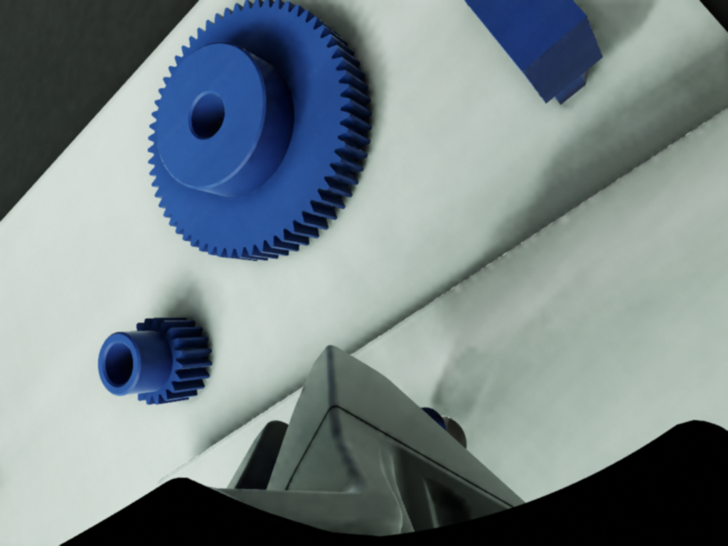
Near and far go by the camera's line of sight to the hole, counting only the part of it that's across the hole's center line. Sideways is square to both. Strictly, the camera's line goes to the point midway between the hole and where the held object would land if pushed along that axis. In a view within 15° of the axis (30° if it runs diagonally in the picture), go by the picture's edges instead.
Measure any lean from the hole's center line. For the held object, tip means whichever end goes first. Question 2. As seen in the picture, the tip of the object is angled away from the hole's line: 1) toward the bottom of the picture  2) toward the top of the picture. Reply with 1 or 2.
1

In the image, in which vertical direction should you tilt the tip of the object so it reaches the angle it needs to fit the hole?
Up

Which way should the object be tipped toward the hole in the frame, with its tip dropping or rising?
rising

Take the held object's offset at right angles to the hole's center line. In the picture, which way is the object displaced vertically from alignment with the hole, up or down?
Up

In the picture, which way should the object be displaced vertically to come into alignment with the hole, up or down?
Down
